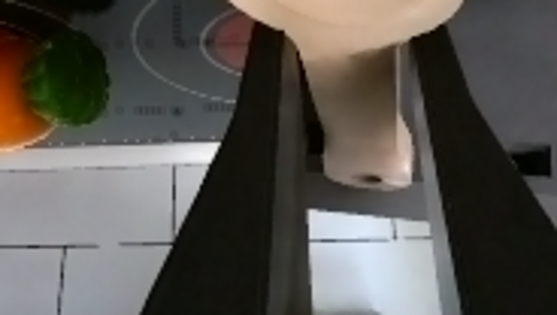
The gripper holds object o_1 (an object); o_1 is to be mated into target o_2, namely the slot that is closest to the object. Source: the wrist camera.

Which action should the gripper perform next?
Swing the object's tail end 4° to the right and 6° further from the camera, pivoting on its leading end. Move the object 7.0 mm to the left and 11.4 mm further from the camera. Then push it straight in.
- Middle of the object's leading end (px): (370, 172)
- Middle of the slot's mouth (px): (345, 141)
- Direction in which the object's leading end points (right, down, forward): [0.18, 0.43, 0.89]
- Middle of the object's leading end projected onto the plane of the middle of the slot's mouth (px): (368, 185)
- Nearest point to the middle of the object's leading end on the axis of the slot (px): (346, 127)
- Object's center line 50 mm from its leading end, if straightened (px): (381, 90)
